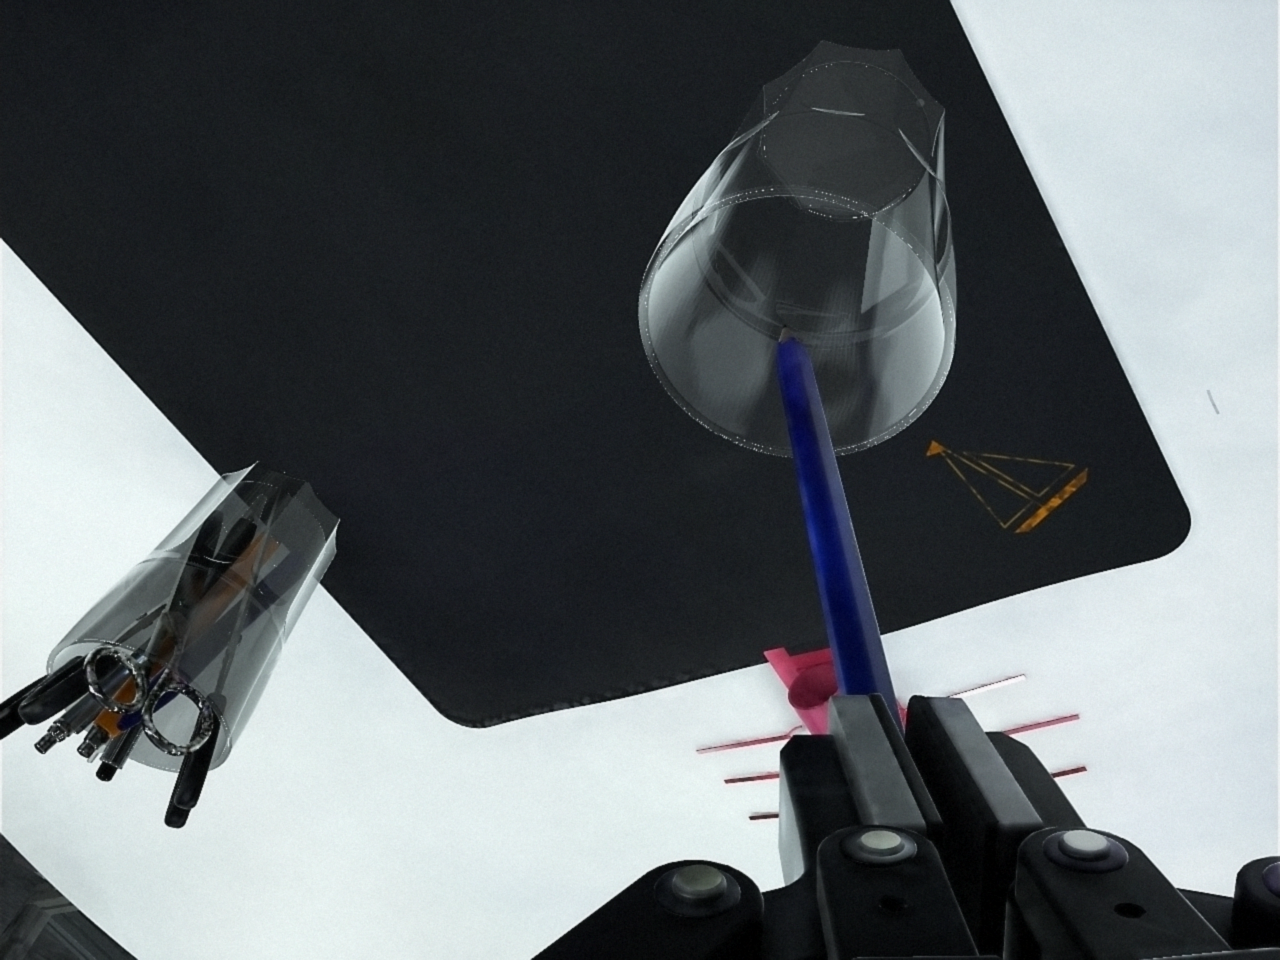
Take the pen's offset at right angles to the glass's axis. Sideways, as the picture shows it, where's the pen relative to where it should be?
Too far left
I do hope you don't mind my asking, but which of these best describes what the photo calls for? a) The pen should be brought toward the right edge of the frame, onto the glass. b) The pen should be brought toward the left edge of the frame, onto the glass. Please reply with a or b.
a
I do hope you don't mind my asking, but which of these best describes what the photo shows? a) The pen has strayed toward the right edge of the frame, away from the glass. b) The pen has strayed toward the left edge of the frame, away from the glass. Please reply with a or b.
b
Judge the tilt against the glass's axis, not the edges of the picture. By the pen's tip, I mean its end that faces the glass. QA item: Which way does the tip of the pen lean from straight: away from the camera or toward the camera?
The tip leans 12° away from the camera.
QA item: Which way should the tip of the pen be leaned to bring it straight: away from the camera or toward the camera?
The tip should be leaned 12° toward the camera.
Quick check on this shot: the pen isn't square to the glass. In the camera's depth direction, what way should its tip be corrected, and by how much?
Toward the camera, 12°
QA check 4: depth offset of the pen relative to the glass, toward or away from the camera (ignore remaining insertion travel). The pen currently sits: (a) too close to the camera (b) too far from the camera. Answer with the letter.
a
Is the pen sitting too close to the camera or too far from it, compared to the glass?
Too close
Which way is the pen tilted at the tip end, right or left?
Left
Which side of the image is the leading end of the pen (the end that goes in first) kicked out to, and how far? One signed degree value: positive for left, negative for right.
11°
